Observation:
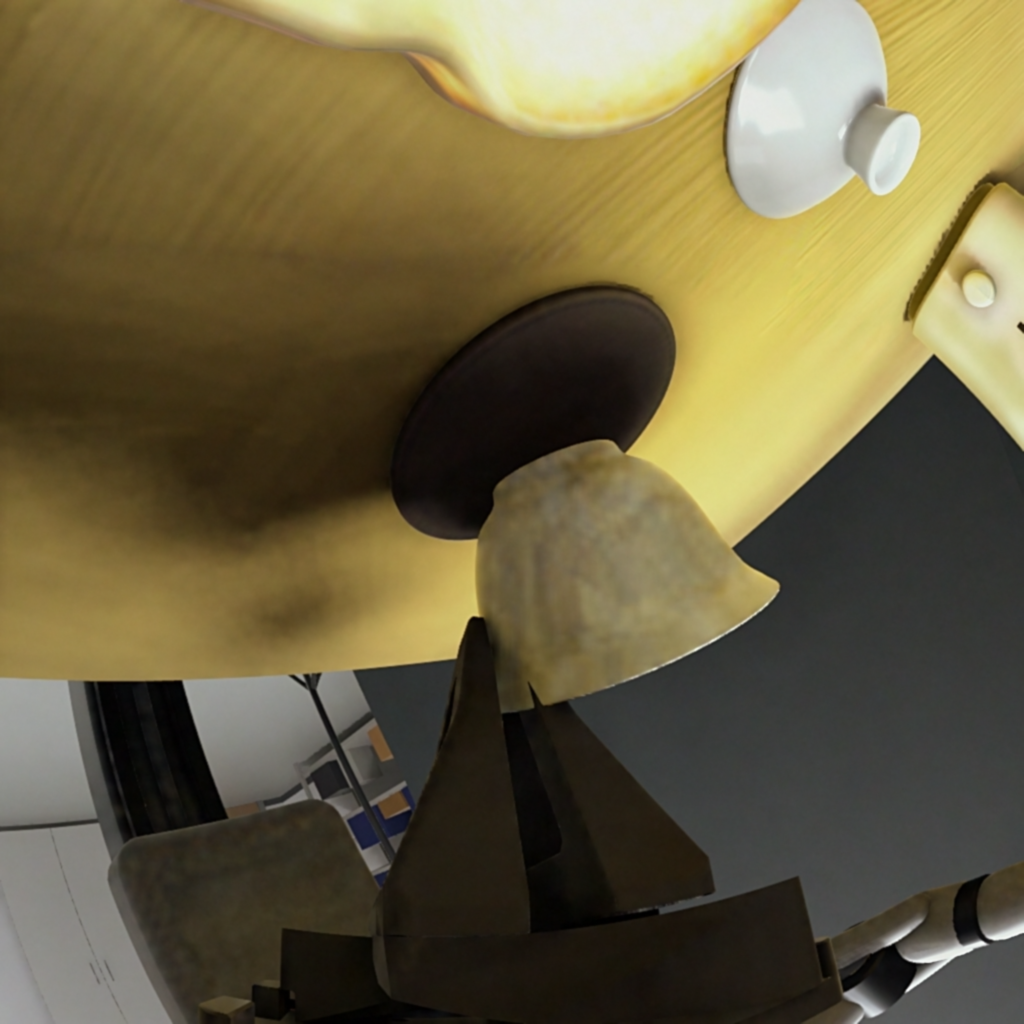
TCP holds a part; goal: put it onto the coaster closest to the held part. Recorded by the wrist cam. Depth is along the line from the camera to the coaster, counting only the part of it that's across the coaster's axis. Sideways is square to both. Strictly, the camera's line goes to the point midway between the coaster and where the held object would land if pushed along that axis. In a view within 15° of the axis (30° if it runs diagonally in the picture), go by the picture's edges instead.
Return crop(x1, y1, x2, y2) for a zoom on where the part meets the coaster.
crop(210, 230, 800, 820)
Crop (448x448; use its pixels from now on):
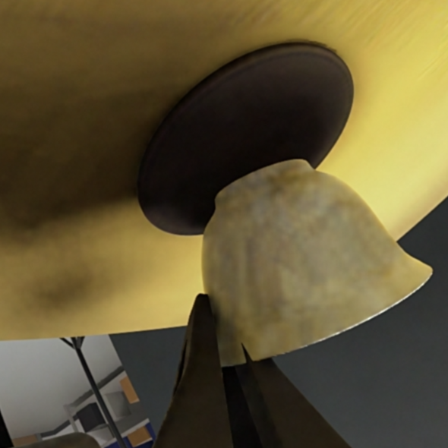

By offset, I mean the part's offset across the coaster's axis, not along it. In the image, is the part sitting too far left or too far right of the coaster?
Left

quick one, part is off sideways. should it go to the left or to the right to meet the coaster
to the right

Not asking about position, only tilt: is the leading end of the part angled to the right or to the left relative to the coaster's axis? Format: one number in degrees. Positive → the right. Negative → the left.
15

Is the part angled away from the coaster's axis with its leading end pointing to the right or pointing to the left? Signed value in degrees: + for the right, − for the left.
15

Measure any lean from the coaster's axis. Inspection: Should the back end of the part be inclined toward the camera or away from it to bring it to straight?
The back end should be inclined 14° toward the camera.

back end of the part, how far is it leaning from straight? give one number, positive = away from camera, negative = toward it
+14°

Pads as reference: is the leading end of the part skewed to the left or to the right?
left

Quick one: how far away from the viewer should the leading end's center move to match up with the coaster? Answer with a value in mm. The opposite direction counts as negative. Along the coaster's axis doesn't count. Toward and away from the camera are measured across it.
6.3

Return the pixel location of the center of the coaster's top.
(258, 156)

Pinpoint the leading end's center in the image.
(261, 181)

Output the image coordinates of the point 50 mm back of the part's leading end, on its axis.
(313, 310)

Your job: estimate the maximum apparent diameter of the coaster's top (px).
254 px

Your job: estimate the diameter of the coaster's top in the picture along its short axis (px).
135 px

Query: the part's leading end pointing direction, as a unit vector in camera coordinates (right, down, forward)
[-0.36, -0.92, 0.17]

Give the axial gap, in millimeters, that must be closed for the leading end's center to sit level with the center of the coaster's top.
13.0 mm

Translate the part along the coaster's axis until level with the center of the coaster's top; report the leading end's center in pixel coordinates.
(242, 157)
